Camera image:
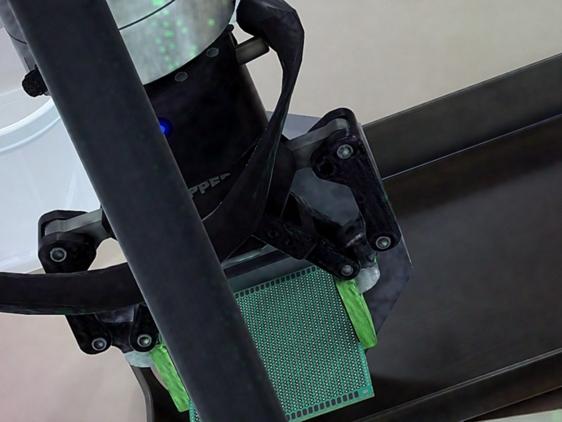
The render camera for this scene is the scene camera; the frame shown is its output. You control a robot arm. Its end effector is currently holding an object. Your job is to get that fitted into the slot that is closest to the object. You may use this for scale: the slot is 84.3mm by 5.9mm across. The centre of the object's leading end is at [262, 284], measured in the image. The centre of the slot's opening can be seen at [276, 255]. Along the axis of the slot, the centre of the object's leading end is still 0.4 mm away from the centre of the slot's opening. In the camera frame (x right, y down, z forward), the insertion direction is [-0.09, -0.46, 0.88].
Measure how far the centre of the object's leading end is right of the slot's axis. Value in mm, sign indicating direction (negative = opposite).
-9

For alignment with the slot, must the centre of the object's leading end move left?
No

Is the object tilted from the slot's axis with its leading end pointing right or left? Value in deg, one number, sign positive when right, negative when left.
+1

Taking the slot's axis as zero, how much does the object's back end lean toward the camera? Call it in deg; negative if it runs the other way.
+1

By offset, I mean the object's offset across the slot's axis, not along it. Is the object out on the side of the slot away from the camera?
Yes

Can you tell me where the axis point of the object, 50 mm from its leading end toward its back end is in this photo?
[270, 339]

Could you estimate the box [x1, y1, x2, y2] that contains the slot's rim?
[190, 220, 364, 291]

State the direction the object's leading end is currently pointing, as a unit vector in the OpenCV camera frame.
[-0.08, -0.46, 0.89]

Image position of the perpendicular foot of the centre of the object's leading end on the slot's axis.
[276, 256]

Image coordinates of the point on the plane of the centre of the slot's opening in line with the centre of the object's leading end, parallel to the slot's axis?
[262, 284]
